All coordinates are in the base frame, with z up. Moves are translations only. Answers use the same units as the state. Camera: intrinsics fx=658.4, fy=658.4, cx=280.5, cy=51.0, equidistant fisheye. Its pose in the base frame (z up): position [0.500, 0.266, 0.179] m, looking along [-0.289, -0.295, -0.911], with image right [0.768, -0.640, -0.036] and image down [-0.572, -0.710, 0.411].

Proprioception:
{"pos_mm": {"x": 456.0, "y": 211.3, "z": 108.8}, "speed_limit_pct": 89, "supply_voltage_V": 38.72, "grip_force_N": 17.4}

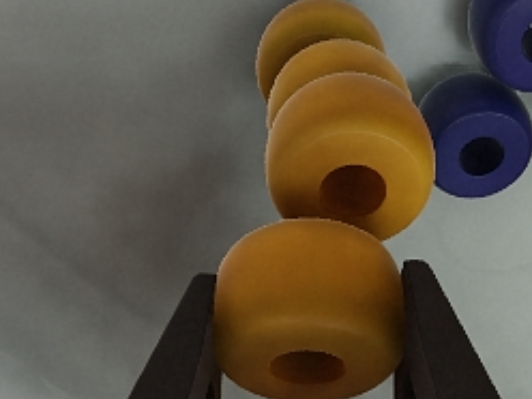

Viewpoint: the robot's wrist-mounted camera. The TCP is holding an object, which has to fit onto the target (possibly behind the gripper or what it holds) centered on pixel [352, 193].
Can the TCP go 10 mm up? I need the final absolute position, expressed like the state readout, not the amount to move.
{"x": 456.0, "y": 211.3, "z": 118.8}
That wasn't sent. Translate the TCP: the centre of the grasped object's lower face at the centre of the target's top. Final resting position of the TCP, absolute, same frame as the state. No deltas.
{"x": 466.4, "y": 213.3, "z": 100.4}
